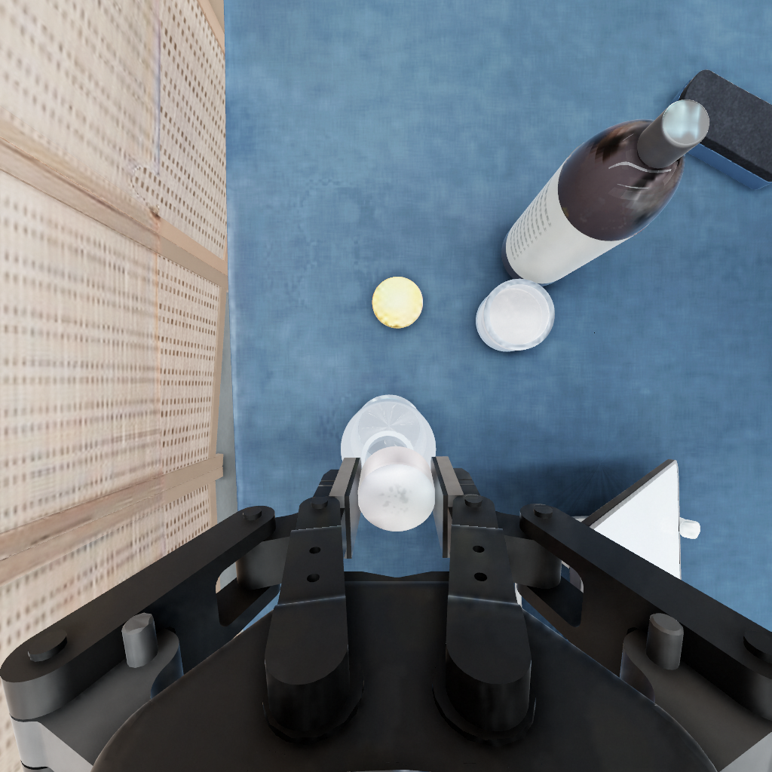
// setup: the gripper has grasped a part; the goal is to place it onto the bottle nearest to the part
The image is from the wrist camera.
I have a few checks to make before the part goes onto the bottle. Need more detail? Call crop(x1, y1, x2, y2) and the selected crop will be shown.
crop(330, 400, 480, 550)
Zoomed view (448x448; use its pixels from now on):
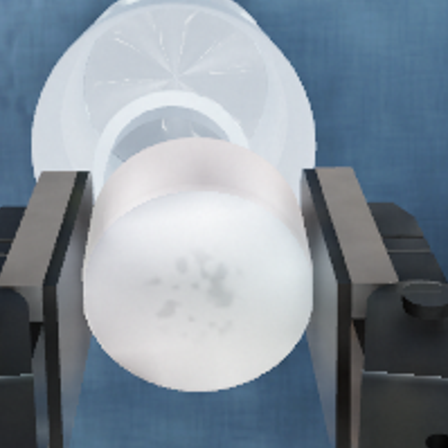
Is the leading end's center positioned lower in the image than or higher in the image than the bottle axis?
Higher
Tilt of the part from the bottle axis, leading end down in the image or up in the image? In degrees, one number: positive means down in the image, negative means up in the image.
-15.1
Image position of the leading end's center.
[196, 234]
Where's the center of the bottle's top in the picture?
[172, 170]
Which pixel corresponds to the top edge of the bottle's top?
[172, 89]
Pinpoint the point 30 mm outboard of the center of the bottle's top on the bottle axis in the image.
[171, 208]
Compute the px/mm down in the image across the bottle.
5.2
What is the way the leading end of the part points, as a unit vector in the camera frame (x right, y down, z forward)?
[0.01, -0.28, 0.96]
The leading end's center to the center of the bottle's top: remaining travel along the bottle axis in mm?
Unclear from nearly end-on: roughly 47 to 71 mm. A look from the side would help.
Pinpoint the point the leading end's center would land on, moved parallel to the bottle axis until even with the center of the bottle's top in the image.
[192, 151]
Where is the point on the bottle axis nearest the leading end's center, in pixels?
[169, 260]
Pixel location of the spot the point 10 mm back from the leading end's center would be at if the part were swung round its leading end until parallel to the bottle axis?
[197, 255]
